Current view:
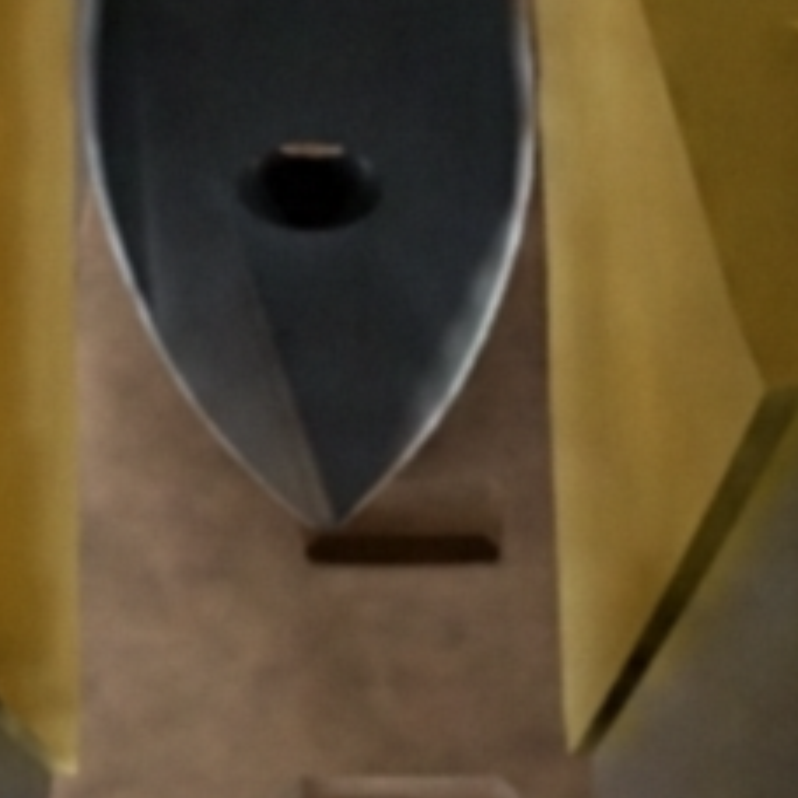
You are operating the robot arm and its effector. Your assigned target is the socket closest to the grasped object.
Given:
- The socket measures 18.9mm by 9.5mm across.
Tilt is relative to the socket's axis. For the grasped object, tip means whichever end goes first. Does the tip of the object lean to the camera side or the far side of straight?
It leans to the camera side, by 7°.

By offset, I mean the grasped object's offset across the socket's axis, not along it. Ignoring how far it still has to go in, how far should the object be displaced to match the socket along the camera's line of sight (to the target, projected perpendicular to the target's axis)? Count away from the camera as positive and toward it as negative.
+0.8 mm

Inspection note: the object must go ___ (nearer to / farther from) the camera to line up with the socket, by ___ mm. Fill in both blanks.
Farther from, 0.8 mm

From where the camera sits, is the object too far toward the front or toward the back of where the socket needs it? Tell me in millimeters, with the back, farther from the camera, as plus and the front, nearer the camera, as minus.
-0.8 mm

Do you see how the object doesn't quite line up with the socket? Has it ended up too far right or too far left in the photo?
It's ended up too far left.

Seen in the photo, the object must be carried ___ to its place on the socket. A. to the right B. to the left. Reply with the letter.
A
